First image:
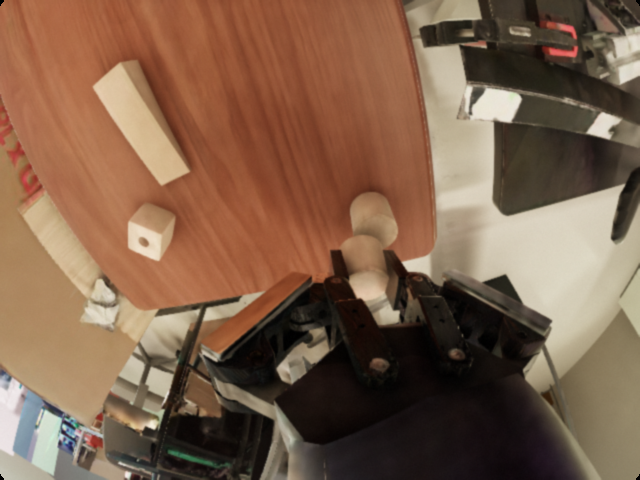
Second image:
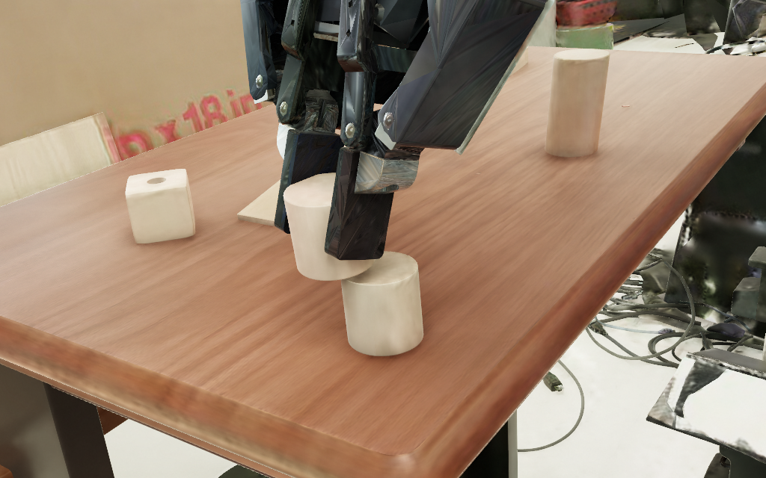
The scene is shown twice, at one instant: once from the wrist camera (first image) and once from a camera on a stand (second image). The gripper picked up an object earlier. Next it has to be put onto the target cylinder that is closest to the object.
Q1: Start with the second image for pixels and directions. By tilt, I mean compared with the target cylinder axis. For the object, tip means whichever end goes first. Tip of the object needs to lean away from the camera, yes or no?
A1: No
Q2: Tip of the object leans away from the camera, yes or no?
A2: Yes
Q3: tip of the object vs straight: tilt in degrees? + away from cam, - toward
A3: +3°
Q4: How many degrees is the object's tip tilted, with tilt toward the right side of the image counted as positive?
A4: 3°
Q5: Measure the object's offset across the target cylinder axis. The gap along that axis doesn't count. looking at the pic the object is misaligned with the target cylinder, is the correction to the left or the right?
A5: to the right
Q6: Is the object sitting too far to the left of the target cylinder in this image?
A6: Yes
